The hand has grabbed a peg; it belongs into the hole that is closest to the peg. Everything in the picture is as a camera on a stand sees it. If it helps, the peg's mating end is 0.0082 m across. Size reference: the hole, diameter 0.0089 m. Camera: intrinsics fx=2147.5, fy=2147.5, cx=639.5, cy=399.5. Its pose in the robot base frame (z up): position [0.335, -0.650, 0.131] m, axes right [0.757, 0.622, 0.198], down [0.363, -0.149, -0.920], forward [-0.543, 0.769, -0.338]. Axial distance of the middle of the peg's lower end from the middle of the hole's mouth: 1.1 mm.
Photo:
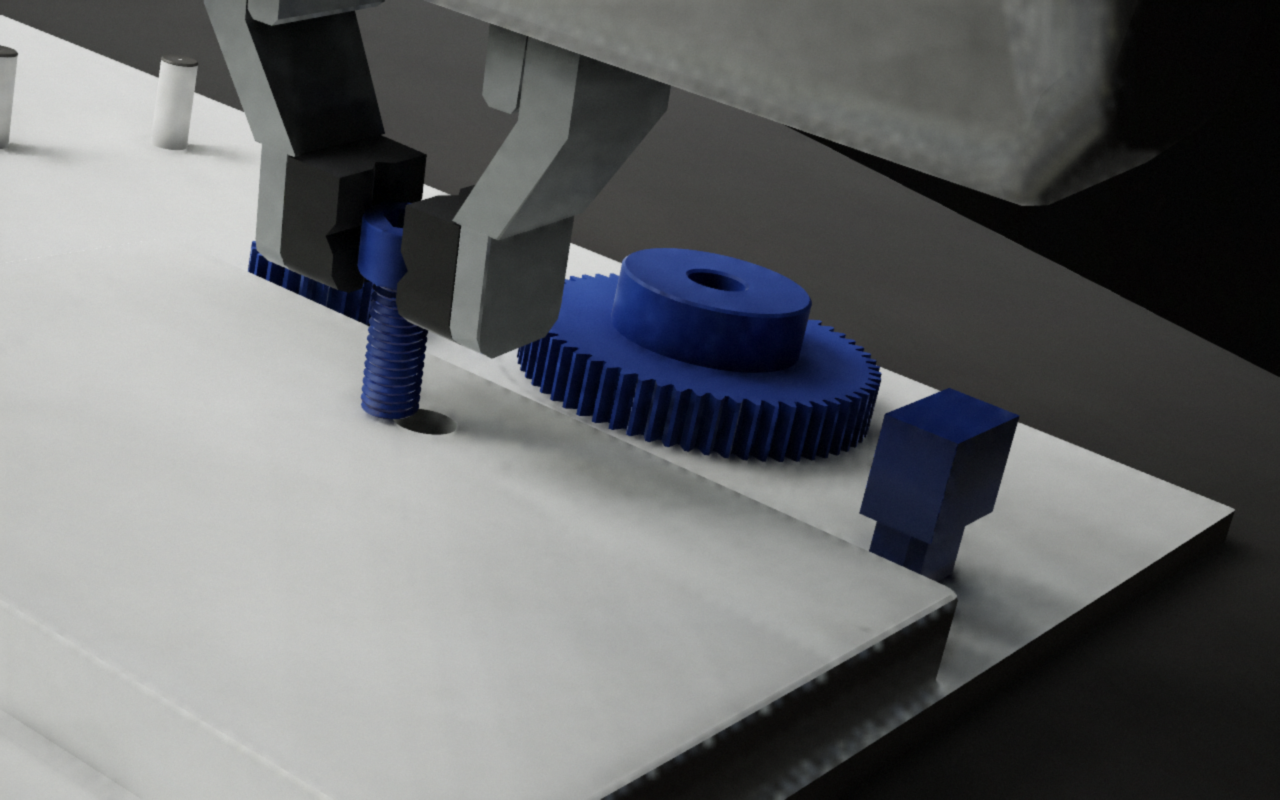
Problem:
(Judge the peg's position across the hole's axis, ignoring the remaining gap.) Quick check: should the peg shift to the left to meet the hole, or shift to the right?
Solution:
It should shift to the right.
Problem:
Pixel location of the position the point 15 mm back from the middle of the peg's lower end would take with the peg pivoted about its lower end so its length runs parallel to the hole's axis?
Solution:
x=406, y=306
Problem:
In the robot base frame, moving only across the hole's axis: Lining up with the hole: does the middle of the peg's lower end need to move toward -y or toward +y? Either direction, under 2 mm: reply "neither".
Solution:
+y
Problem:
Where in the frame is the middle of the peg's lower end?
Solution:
x=389, y=406
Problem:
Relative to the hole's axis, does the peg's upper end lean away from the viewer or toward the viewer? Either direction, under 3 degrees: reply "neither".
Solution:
Toward
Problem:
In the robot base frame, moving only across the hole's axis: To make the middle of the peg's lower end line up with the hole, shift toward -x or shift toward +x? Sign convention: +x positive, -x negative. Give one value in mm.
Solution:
+4.2
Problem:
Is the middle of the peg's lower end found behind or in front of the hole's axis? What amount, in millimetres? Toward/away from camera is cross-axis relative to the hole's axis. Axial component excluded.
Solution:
0.4 mm behind
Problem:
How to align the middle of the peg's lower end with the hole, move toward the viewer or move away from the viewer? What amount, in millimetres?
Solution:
0.4 mm toward
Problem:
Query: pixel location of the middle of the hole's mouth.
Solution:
x=424, y=420
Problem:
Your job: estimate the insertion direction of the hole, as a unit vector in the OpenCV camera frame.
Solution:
[-0.20, 0.92, 0.34]
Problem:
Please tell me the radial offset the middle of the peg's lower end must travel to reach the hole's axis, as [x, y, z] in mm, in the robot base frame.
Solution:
[4.2, 3.1, 0.0]
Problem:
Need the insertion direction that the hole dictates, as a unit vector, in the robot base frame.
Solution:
[0.00, 0.00, -1.00]
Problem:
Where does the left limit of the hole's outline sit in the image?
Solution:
x=392, y=415
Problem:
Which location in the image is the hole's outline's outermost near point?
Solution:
x=423, y=432
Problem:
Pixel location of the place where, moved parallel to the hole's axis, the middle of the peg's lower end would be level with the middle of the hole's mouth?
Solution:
x=388, y=413
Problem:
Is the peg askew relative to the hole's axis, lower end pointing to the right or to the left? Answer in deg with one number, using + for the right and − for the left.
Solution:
+3
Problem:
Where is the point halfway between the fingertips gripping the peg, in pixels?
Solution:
x=403, y=307
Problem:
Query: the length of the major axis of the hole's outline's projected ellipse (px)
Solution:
64
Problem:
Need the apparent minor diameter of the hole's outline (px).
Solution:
23
